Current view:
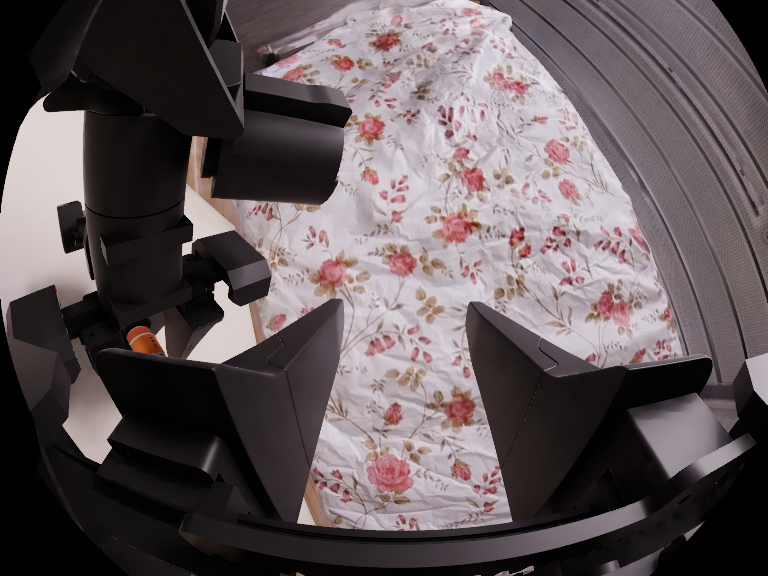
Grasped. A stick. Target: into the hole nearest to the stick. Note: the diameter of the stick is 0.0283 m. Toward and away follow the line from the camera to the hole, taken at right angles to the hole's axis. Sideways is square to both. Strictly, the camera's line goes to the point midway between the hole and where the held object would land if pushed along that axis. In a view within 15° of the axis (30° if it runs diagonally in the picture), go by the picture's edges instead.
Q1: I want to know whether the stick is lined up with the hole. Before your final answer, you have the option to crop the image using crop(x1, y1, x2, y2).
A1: crop(90, 290, 190, 390)
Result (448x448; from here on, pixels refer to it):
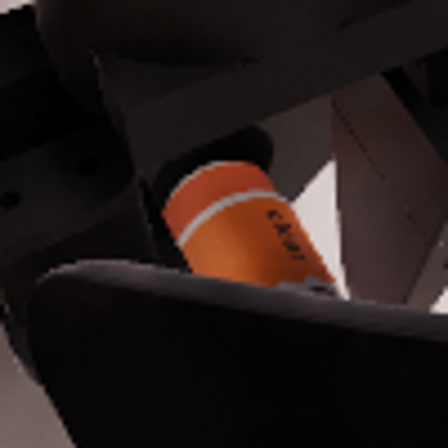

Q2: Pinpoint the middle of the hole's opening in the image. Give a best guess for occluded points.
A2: (212, 173)

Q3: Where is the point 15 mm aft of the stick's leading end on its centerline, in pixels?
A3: (241, 257)

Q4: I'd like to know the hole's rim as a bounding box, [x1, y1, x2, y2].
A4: [150, 123, 274, 221]

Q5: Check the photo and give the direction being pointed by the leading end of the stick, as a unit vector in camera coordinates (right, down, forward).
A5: [-0.73, -0.63, 0.25]

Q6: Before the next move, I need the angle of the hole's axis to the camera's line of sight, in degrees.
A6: 58 deg

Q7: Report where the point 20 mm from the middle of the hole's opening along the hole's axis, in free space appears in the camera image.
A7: (253, 252)

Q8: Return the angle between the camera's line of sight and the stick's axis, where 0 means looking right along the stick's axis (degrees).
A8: 53 deg

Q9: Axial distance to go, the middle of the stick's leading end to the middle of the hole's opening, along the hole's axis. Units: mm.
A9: 6 mm

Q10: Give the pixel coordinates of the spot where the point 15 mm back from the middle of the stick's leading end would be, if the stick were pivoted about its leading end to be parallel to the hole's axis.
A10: (242, 261)

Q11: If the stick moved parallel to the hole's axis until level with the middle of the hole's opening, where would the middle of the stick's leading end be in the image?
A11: (199, 177)

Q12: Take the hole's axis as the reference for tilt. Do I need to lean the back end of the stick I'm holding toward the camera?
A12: No.

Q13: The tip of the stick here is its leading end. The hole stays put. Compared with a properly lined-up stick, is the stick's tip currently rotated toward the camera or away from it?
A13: The tip is rotated 6° away from the camera.
